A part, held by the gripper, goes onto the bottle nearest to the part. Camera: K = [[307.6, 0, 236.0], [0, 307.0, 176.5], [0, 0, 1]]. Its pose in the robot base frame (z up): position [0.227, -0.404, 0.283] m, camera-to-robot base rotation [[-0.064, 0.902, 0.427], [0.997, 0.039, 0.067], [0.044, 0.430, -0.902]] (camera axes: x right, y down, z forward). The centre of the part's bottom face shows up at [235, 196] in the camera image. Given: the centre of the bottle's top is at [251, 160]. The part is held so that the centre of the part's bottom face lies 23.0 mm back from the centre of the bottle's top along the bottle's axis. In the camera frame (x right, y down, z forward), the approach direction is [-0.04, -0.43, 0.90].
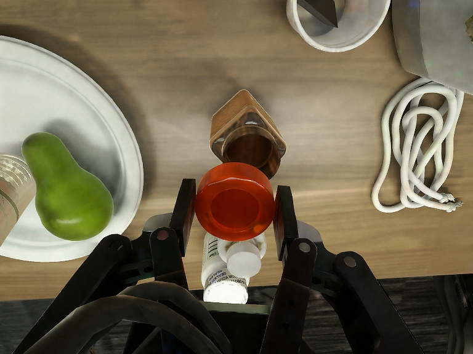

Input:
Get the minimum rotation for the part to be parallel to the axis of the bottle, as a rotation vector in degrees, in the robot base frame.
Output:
[-3, -4, 0]
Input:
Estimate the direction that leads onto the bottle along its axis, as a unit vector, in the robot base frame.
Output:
[0.00, 0.00, -1.00]
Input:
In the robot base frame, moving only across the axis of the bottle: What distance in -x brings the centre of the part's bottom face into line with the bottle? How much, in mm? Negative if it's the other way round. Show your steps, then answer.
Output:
Move right ≈ 13.1 mm, along [-0.21, 0.98, 0.00]
Move away from the camera ≈ -11.2 mm, along [0.98, 0.21, 0.00]
x: 13.1 × -0.21 + -11.2 × 0.98 = -13.7 mm
Answer: 13.7
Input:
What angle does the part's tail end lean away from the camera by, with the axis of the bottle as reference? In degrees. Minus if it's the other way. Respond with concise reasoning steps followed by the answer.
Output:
If it were straight, the part would be seen about 29° from end-on
It's seen about 33° from end-on
Its tail end leans 33 - 29 = 4° away from the camera, so its leading end points toward the camera
Answer: 4
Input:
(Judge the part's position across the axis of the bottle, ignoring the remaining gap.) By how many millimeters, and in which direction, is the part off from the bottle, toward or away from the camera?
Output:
11.2 mm away from the camera
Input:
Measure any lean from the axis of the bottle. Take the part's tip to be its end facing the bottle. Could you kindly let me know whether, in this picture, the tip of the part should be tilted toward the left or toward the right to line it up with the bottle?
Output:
The tip should be tilted toward the left.
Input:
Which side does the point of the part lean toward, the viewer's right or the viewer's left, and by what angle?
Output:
The viewer's right, 3°
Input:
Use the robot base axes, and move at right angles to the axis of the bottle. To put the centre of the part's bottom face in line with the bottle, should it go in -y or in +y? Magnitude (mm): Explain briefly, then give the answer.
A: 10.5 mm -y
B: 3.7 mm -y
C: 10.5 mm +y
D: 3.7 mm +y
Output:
Move right ≈ 13.1 mm, along [-0.21, 0.98, 0.00]
Move away from the camera ≈ -11.2 mm, along [0.98, 0.21, 0.00]
y: 13.1 × 0.98 + -11.2 × 0.21 = 10.5 mm
Answer: C
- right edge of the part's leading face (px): [273, 191]
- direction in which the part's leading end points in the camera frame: [0.01, -0.48, 0.87]
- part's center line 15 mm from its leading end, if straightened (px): [236, 209]
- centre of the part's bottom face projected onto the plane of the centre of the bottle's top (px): [233, 178]
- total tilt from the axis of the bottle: 5 degrees
